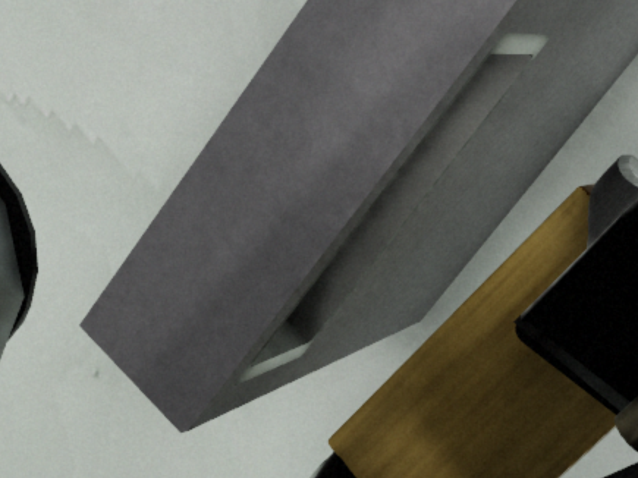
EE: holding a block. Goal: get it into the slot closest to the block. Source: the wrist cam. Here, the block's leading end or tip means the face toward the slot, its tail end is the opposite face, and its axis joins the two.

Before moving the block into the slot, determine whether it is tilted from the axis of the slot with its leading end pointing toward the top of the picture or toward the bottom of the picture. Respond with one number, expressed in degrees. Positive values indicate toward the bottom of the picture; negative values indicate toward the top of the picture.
-5
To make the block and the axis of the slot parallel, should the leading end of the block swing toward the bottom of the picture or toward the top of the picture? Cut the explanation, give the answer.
Down
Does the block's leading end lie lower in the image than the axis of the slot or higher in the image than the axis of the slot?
Lower
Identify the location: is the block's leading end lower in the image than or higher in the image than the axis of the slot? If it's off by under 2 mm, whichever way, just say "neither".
Lower
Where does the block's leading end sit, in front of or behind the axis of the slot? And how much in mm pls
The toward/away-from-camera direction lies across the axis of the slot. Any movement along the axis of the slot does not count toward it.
4.7 mm behind
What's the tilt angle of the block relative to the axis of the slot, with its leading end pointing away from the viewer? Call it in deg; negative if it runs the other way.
0
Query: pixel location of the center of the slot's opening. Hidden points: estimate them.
x=391, y=211
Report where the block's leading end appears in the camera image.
x=466, y=311
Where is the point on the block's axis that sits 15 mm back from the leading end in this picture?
x=530, y=386
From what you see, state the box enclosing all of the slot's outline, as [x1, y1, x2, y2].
[249, 53, 534, 367]
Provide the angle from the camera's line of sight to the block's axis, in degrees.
81
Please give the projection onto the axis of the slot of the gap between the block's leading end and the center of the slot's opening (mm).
18.1
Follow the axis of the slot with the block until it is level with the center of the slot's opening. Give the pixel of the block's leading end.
x=382, y=231
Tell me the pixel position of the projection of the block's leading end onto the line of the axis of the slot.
x=477, y=292
